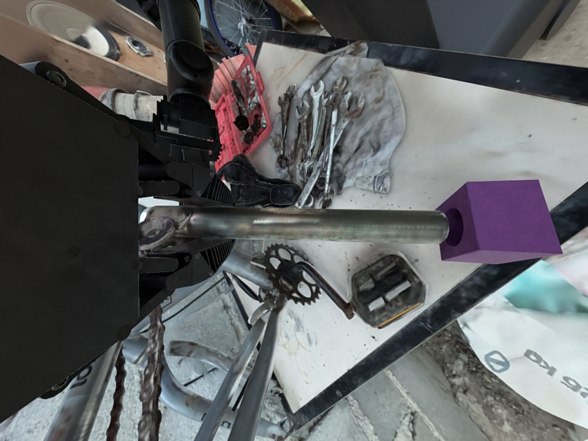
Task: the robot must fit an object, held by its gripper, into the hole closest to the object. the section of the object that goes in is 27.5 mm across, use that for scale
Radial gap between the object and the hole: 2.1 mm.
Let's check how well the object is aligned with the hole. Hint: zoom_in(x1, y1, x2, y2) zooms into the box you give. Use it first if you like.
zoom_in(290, 110, 520, 340)
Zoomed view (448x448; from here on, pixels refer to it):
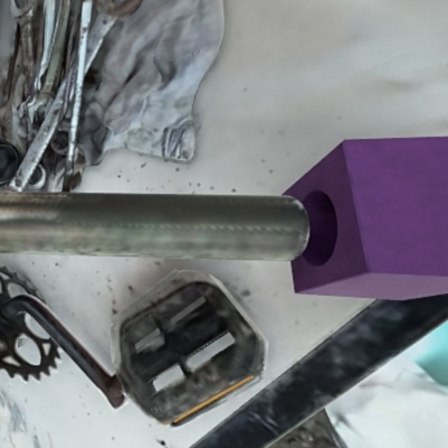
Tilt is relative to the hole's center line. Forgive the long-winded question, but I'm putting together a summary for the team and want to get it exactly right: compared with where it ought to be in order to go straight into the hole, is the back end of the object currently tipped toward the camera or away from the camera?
Toward
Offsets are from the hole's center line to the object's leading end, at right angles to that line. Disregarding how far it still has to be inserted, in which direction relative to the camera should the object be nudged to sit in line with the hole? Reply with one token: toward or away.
away
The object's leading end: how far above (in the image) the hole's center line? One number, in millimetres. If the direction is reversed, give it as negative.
-0.4
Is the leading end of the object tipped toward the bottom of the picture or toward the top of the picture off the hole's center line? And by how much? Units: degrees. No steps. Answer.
0 deg
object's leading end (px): (286, 228)
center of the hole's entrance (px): (315, 228)
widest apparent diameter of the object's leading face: 66 px
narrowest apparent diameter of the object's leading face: 45 px
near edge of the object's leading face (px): (310, 228)
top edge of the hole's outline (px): (315, 189)
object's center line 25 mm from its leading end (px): (224, 227)
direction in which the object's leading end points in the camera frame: [1.00, 0.02, -0.07]
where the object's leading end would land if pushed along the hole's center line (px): (317, 229)
